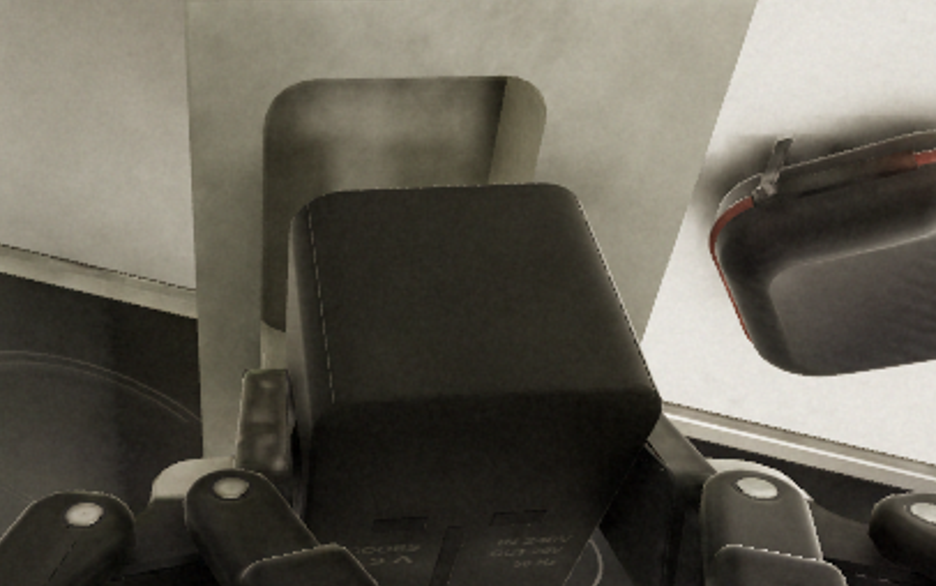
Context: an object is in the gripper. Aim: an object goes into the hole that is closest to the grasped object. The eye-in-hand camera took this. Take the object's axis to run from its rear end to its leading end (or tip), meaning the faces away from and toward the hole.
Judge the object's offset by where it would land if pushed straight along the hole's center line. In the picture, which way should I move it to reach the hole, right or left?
left

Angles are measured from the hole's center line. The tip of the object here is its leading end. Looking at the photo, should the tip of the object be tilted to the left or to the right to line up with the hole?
To the left.

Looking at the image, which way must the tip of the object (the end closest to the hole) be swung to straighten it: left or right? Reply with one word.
left

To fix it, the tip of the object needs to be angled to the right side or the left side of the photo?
It needs to be angled to the left side.

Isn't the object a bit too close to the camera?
No

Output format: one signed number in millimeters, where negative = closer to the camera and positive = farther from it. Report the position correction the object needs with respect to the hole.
-8.1

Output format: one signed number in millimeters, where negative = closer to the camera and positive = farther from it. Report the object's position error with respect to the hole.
8.1

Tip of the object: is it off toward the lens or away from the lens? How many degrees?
Toward the lens, 10°

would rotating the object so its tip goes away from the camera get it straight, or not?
yes
